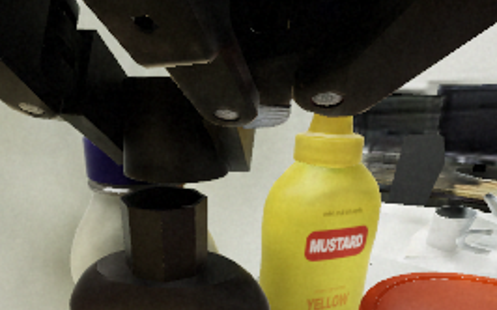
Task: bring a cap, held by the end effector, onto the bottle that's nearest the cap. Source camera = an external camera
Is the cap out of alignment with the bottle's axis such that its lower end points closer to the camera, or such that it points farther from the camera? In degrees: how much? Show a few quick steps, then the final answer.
If it were straight, the cap would be seen about 77° from end-on
It's seen about 78° from end-on
Its tail end leans 78 - 77 = 1° farther from the camera, so its lower end points closer to the camera
So: 1° closer

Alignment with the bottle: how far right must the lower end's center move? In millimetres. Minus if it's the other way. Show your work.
Lower end at [176, 171], bottle at [163, 197]
Gap along the axis ≈ 6.6 mm
Pushed straight on, it lands at [177, 192]
Its miss has a component of 14.2 px right
Scale that way ≈ 3.26 px/mm
Offset = 14.2 / 3.26 = 4.4 mm
So: -4.4

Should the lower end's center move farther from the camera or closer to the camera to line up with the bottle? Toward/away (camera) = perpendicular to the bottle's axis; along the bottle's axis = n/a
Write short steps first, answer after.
Lower end at [176, 171], bottle at [163, 197]
Gap along the axis ≈ 6.6 mm
Pushed straight on, it lands at [177, 192]
Its miss has a component of 4.1 px farther from the camera
Scale that way ≈ 0.91 px/mm
Offset = 4.1 / 0.91 = 4.5 mm
So: Closer

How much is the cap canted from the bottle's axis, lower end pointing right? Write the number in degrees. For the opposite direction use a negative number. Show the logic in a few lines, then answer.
Lower end at [176, 171]
20 mm back along its center line: [175, 101]
If it were straight, that would be at [174, 101]
The difference has a component of 0.7 px right
At about 3.52 px/mm, that's 0.7 / 3.52 = 0.2 mm
Its tail end leans asin(0.2 / 20) = 1° that way, so its lower end points left
So: -1
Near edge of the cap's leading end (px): [178, 184]
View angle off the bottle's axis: 74°
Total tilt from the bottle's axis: 1°
